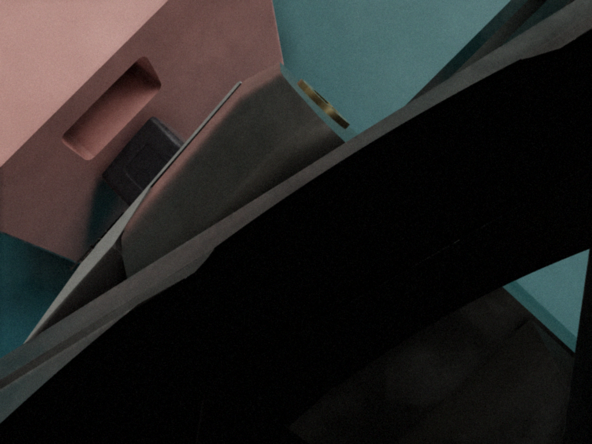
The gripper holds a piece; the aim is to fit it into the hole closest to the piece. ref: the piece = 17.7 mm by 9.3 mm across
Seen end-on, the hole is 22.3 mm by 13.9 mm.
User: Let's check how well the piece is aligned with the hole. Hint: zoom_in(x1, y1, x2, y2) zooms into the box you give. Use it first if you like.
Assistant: zoom_in(0, 20, 280, 300)
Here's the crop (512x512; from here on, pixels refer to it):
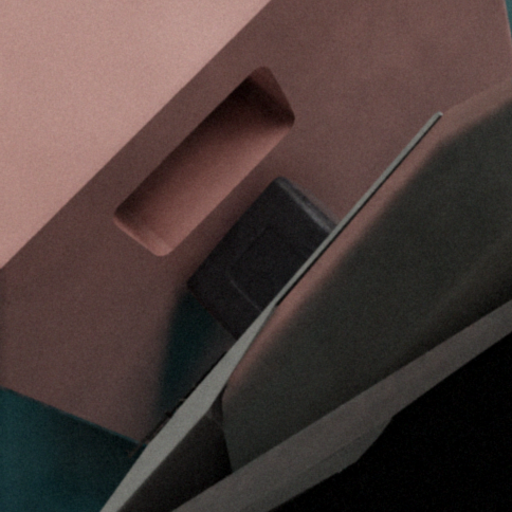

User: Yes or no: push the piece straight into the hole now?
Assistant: No. Tilt the piece's tail end 3° toward the top of the picture, pivoting on its leading end. Twist it 14° clockwise, as seen from its tail end. Shift the piece 3 mm toward the top of the picture and 14 mm to the near side. Then guide it straight in.

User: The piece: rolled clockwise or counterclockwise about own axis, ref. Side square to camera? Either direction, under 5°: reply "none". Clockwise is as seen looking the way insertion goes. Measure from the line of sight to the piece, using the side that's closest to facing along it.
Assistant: counterclockwise
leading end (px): (246, 234)
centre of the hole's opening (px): (210, 165)
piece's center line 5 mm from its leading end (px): (274, 262)
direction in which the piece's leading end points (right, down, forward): [-0.70, -0.68, 0.21]
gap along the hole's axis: 1 mm
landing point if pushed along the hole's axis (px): (238, 227)
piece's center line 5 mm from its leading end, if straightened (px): (276, 261)
